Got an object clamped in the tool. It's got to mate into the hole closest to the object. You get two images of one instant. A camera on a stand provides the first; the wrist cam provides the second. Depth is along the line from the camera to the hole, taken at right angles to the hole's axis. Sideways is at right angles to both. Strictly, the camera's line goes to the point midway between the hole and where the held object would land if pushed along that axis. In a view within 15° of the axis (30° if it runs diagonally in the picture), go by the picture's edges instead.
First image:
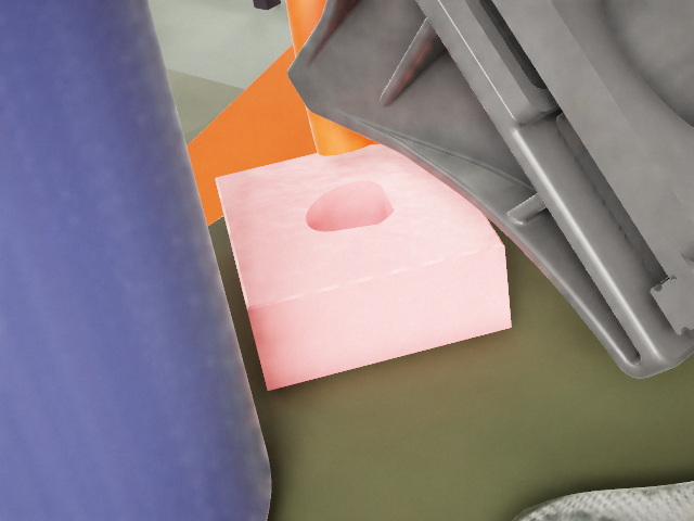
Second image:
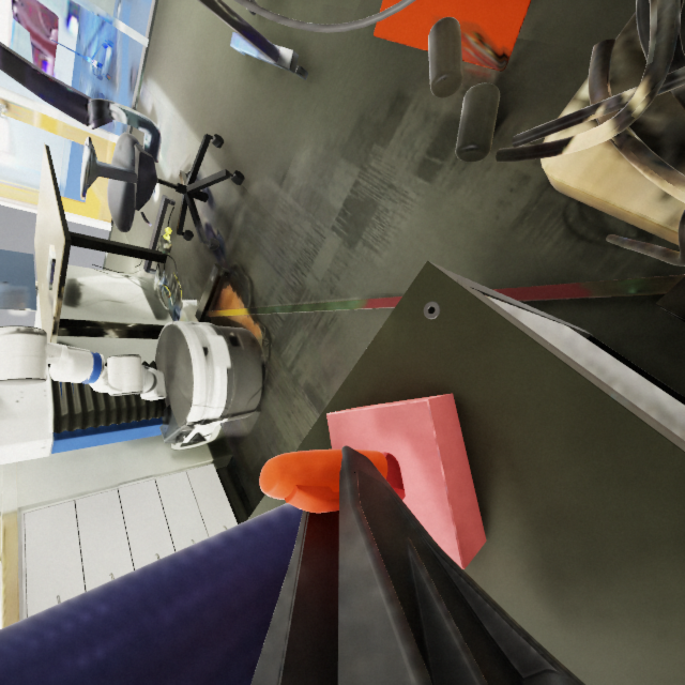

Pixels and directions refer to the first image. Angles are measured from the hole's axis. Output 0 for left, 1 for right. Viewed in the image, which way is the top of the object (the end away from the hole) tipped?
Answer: 0
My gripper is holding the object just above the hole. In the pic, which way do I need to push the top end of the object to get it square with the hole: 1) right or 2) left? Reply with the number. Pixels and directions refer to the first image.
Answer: 1
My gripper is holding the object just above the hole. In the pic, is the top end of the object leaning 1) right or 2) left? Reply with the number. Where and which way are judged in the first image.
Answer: 2
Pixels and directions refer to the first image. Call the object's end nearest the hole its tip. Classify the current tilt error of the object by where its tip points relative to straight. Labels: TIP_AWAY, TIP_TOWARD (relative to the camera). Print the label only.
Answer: TIP_TOWARD
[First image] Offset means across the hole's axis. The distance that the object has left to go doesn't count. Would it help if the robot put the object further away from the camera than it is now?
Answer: No
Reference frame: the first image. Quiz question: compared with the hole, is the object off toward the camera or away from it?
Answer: Away from it
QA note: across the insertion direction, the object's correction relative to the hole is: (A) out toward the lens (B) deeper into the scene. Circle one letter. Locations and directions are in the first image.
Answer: A
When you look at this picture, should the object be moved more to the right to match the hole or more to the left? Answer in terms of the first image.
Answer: left
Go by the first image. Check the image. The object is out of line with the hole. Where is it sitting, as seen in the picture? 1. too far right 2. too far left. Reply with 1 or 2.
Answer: 1
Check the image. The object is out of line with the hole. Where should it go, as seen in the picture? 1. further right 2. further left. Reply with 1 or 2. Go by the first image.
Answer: 2
